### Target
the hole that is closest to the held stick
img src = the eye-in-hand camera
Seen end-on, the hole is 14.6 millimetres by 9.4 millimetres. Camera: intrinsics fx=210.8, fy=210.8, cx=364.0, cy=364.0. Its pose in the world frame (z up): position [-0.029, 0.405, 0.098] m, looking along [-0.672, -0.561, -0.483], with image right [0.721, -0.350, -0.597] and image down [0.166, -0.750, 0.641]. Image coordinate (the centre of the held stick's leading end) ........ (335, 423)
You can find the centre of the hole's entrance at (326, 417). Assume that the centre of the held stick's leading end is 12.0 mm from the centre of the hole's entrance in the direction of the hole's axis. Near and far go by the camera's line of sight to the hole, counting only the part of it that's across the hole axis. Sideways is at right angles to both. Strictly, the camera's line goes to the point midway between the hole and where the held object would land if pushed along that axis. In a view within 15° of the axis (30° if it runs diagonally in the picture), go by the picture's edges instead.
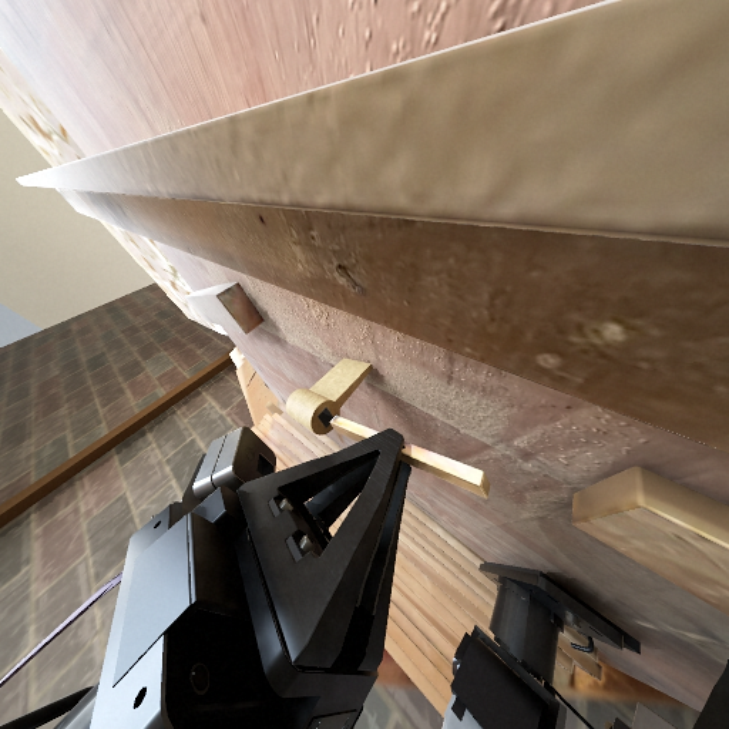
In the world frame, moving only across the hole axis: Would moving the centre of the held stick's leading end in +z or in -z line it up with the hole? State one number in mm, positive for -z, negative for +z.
0.4
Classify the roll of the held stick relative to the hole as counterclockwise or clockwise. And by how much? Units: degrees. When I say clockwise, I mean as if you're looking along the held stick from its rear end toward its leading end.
Can't tell exactly from this view: somewhere between 22° clockwise and 8° counterclockwise. A closer look or another angle would help.
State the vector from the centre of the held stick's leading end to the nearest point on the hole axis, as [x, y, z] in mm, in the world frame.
[0.0, -0.1, -0.4]
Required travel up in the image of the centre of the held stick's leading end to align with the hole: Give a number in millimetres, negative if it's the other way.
0.3
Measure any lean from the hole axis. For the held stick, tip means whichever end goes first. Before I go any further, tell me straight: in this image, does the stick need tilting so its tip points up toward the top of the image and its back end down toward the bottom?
Yes
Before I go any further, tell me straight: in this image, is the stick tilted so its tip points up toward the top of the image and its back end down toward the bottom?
No
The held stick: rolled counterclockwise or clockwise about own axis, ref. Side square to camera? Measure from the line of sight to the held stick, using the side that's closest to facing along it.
Clockwise
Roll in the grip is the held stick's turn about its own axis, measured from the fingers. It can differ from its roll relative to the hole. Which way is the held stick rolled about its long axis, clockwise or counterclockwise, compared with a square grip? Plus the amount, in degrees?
Hard to tell from this view: probably between 4° clockwise and 26° counterclockwise. I'd look again from closer, or from another side.
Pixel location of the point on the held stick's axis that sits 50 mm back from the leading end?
(391, 446)
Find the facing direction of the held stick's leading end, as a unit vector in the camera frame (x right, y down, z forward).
[-0.75, -0.09, 0.65]
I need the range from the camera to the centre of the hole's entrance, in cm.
17.4 cm
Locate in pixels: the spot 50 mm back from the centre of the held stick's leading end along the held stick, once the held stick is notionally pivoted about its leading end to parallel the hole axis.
(389, 453)
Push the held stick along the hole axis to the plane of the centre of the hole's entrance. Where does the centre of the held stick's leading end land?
(326, 418)
